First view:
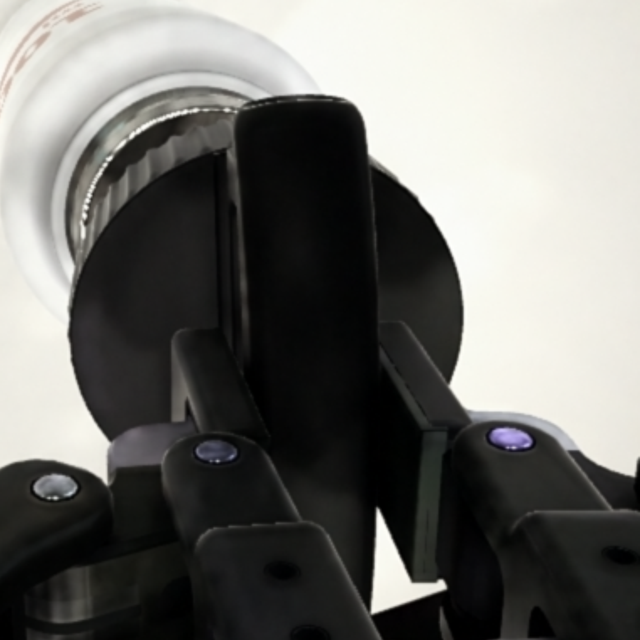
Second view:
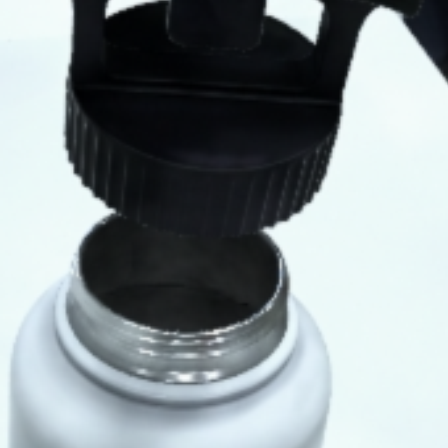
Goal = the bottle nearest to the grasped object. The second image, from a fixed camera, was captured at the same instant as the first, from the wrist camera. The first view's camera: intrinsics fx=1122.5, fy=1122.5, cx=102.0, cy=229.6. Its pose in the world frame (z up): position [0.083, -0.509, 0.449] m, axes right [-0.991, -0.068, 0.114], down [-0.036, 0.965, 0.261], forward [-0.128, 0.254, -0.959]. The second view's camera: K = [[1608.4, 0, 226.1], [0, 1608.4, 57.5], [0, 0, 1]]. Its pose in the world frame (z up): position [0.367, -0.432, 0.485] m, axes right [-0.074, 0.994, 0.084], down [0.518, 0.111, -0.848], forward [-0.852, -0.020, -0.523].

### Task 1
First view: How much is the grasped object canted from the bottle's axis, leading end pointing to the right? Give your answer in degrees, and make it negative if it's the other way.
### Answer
6
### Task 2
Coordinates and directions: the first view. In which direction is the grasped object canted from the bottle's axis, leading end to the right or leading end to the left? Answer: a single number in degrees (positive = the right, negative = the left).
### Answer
6
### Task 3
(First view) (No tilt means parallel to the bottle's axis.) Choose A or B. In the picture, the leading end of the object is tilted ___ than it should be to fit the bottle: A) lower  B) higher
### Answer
B
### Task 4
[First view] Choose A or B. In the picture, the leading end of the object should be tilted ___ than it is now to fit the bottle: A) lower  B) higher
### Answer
A
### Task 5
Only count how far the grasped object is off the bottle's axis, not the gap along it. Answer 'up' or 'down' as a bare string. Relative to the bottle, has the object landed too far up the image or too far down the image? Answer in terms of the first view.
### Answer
down
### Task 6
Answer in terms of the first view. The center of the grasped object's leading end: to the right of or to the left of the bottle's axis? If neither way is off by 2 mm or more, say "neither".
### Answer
neither
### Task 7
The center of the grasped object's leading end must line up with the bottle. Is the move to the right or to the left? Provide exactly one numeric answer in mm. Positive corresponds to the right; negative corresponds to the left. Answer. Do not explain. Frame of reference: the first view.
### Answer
-1
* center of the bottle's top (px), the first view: (206, 231)
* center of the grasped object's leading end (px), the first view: (249, 289)
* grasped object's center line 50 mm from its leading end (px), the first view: (295, 408)
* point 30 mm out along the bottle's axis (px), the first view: (237, 271)
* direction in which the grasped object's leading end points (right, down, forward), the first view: [-0.01, -0.31, 0.95]
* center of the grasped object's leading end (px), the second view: (196, 146)
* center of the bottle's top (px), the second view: (181, 263)
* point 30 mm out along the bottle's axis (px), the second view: (189, 172)
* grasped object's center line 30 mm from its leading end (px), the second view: (210, 54)
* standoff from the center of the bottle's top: 38 mm
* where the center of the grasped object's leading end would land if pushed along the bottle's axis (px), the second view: (185, 262)
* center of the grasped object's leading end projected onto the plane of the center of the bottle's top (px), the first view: (208, 236)
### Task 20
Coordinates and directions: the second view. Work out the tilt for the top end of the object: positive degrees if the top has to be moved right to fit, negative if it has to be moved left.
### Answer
-3°
